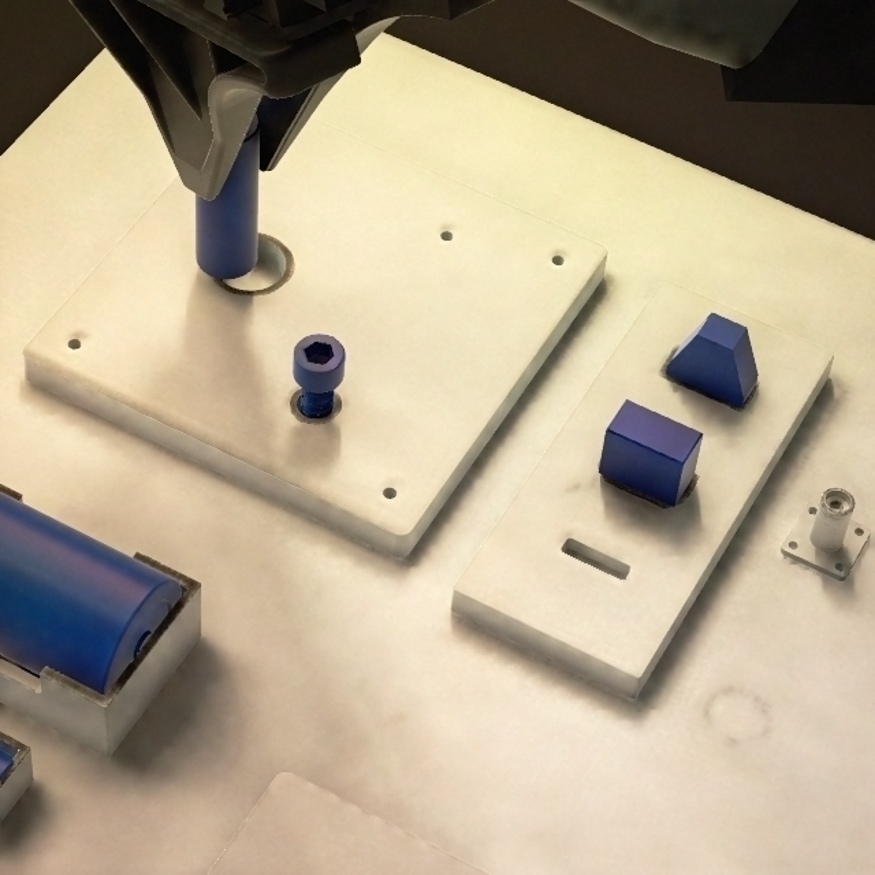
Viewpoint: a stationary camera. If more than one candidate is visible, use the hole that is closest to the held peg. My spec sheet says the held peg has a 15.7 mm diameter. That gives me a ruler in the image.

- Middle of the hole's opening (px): (250, 263)
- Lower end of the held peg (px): (226, 257)
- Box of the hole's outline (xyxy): [213, 237, 286, 290]
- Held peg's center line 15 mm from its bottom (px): (226, 217)
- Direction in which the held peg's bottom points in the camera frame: [-0.07, 0.61, 0.79]
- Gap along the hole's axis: 5 mm
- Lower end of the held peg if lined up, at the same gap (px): (250, 251)
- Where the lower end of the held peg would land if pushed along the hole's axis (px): (226, 270)

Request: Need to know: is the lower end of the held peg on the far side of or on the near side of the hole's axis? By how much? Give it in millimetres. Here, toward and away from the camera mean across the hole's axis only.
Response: 2 mm to the near side

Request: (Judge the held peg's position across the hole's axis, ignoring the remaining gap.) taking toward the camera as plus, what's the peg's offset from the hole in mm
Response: +2 mm

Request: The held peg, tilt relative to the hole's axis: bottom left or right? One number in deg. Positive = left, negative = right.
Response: 0
